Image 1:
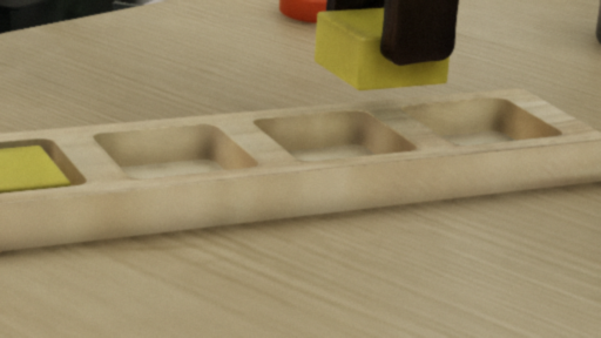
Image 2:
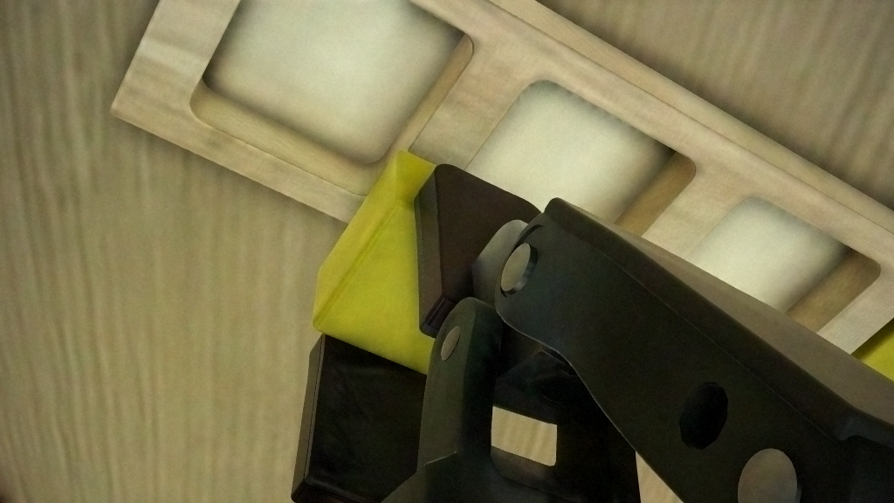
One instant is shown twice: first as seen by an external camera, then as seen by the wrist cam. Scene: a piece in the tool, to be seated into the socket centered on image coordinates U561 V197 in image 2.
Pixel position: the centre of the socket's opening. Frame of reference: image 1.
[333, 134]

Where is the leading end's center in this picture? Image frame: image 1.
[379, 73]

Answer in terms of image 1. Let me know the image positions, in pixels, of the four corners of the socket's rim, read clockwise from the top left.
[248, 119], [363, 109], [422, 149], [300, 162]

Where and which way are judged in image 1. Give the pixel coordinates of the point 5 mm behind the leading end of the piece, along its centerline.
[380, 57]

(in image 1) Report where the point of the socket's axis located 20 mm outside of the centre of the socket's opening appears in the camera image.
[338, 70]

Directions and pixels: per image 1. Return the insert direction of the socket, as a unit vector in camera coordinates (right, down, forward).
[-0.05, 0.94, 0.34]

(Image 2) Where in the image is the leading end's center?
[430, 244]

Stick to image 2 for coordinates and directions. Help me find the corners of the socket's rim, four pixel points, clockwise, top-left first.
[537, 72], [704, 167], [581, 301], [423, 226]

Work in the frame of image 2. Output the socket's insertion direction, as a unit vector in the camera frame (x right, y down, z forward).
[-0.03, -0.61, 0.79]

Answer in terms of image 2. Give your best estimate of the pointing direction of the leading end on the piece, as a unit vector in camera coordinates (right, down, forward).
[-0.02, -0.61, 0.79]

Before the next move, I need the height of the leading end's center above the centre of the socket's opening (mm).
13

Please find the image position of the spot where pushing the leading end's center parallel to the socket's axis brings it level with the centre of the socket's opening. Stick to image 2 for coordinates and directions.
[429, 203]

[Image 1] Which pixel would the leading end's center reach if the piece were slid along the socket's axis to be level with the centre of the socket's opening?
[376, 113]

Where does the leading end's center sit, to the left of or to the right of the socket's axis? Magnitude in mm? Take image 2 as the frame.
26 mm left

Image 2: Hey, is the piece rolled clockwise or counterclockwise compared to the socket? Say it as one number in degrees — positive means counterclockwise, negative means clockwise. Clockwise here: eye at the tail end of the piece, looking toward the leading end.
0.8

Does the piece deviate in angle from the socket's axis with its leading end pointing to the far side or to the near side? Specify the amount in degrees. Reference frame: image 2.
0.2 degrees to the far side
